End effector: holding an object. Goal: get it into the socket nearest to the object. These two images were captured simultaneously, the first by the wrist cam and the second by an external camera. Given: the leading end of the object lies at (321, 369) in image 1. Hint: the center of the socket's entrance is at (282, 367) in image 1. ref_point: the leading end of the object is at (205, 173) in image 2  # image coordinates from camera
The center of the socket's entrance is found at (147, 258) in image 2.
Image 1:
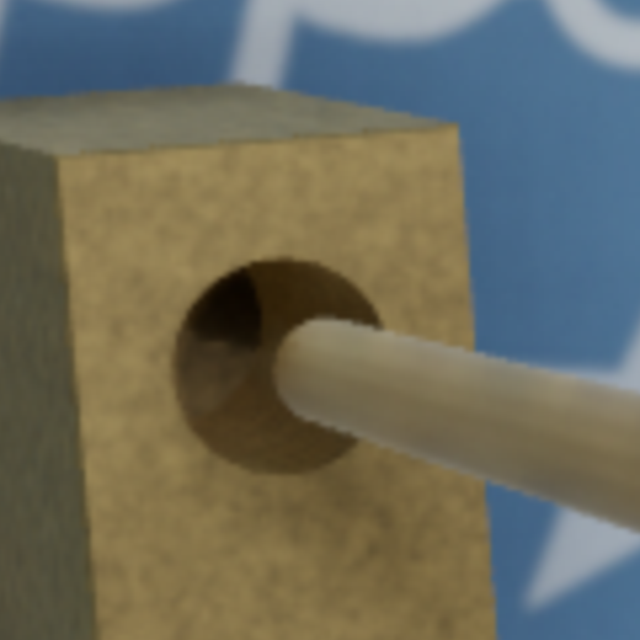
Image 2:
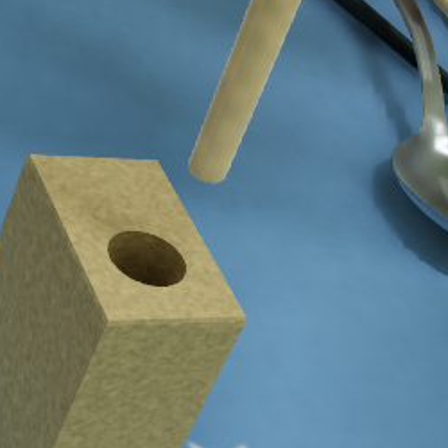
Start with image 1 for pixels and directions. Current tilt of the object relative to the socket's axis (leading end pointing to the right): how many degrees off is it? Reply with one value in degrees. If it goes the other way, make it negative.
-2
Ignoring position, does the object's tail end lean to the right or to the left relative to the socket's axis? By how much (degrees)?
2° right
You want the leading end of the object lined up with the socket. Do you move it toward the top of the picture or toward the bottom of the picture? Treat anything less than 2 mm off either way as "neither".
neither
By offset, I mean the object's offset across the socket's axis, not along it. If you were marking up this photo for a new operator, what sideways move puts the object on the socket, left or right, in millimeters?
Right, 2 mm
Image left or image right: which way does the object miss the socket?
Image left
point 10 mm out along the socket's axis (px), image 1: (343, 388)
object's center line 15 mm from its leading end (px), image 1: (437, 402)
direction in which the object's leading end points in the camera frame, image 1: [-0.51, -0.11, 0.85]
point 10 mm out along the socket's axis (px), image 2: (177, 188)
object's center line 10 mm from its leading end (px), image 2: (236, 96)
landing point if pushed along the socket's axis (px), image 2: (163, 265)
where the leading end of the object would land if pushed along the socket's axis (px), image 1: (241, 341)
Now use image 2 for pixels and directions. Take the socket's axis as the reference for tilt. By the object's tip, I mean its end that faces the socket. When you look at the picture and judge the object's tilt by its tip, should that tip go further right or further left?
The tip should go further left.
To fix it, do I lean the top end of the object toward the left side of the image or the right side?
Right side
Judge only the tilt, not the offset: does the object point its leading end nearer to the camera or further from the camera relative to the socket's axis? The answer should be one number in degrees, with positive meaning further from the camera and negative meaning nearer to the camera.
1
